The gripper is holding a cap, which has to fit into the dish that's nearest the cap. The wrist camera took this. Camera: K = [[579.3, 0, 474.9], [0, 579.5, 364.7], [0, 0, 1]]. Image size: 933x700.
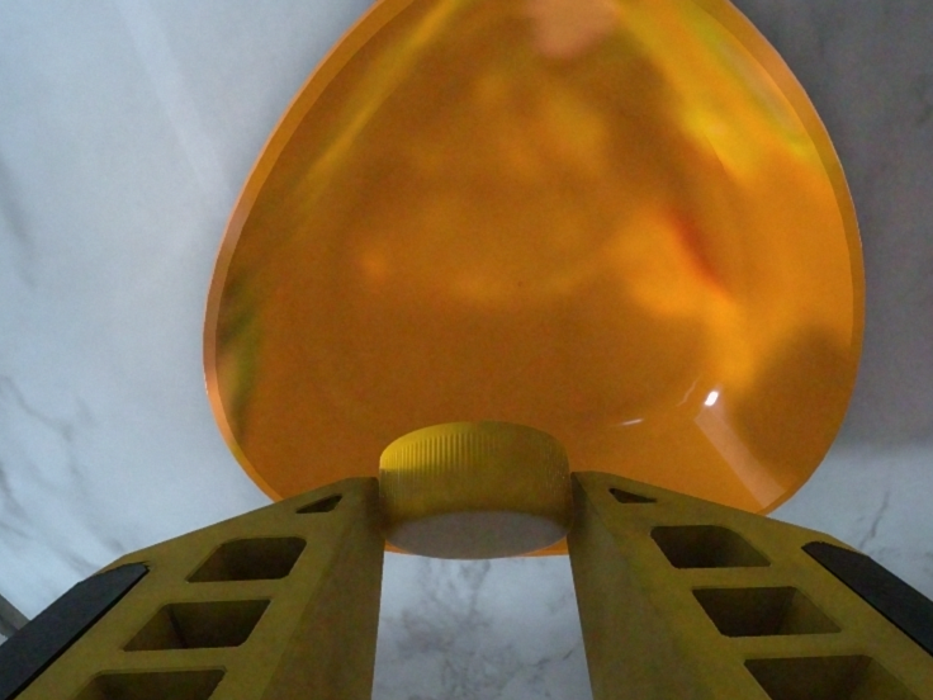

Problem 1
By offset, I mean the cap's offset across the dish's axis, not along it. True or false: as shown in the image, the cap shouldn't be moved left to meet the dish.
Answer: True

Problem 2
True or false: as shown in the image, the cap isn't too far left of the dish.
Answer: False

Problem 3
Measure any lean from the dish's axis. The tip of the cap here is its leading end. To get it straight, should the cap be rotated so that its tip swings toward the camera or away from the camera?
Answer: Away from the camera

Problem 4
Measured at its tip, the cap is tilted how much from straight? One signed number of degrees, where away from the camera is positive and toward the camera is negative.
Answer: -23°

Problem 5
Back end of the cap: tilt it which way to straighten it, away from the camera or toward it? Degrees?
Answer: Toward the camera, 23°

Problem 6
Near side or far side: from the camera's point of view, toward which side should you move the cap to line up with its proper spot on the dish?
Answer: Near side

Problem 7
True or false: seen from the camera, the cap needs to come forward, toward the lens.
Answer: True

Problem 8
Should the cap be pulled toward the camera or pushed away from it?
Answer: pulled

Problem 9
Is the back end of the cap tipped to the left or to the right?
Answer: left

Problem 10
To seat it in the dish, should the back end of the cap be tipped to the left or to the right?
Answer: right

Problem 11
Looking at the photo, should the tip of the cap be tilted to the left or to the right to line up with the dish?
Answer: To the left.
